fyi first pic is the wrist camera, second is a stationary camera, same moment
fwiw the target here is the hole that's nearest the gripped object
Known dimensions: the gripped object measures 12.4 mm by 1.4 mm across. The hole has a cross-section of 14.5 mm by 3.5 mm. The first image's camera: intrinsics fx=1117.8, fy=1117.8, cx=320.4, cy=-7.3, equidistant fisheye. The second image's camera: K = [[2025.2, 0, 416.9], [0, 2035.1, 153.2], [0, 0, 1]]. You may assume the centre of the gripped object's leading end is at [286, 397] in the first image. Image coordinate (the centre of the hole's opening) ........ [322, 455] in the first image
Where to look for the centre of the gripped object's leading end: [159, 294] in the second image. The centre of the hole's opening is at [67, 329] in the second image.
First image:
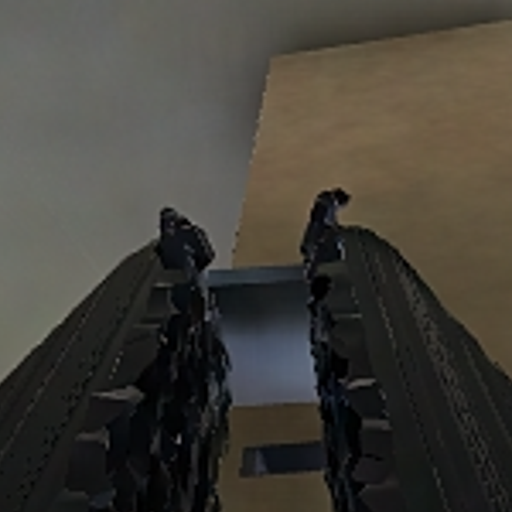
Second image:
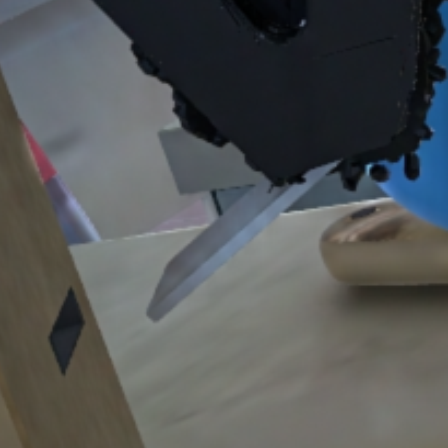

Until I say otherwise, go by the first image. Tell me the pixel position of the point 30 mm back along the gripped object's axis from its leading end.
[264, 280]
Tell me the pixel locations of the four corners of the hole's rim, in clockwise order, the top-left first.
[257, 448], [390, 437], [390, 462], [253, 473]
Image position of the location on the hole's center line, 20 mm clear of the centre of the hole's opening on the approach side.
[278, 324]
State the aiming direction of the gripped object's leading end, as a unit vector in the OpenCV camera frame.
[0.03, 0.62, 0.79]
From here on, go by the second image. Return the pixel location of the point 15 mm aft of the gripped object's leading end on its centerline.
[261, 204]
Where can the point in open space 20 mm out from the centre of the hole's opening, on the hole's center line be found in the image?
[251, 269]
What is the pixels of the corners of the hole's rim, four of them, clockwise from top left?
[70, 292], [82, 323], [64, 368], [51, 336]
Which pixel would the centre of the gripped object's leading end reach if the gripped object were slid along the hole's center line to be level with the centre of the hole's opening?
[68, 323]
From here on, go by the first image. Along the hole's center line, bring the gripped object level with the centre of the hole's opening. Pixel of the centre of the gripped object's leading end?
[308, 458]
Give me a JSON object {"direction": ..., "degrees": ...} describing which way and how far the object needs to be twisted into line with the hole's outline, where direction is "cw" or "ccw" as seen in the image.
{"direction": "cw", "degrees": 5}
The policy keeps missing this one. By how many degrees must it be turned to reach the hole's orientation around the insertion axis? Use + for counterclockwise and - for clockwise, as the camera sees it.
-5°
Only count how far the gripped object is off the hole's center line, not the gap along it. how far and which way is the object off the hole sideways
1.5 mm left
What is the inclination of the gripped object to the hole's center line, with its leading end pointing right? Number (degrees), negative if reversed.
-3
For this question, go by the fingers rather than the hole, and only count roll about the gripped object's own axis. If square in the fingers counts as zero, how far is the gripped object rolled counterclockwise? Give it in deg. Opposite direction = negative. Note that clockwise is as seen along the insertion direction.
+1
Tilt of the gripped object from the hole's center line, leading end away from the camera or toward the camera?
Away
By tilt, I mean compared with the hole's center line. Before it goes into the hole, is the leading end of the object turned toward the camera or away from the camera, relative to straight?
away
